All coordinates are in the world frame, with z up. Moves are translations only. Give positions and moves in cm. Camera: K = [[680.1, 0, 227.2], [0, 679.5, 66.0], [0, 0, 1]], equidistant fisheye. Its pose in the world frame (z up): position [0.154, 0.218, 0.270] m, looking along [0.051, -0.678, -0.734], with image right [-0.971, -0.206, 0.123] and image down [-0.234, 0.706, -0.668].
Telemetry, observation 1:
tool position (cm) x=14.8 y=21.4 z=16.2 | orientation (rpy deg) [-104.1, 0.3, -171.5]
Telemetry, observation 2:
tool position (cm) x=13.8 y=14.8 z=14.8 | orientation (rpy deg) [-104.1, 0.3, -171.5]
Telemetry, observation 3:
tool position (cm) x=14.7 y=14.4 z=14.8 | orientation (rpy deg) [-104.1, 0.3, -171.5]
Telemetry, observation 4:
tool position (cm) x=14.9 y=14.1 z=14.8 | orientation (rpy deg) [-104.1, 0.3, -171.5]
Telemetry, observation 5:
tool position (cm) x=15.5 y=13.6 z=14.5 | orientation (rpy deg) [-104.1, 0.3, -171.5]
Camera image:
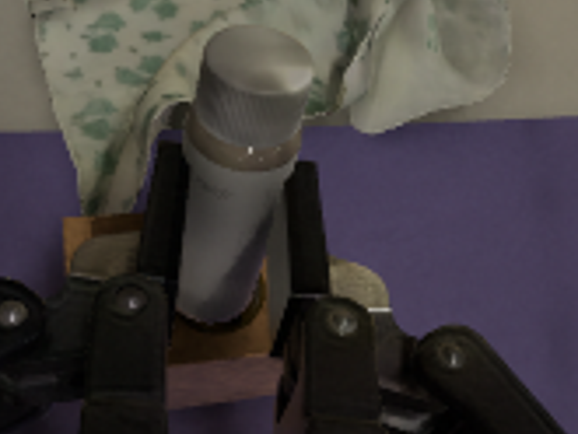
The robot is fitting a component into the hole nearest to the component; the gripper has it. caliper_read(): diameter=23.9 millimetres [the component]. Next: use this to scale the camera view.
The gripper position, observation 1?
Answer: x=14.8 y=21.4 z=16.2
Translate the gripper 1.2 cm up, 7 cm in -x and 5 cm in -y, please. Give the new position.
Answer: x=8.5 y=8.6 z=15.7
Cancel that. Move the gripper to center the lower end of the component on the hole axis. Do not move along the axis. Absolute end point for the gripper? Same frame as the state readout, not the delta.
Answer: x=15.3 y=12.7 z=14.5
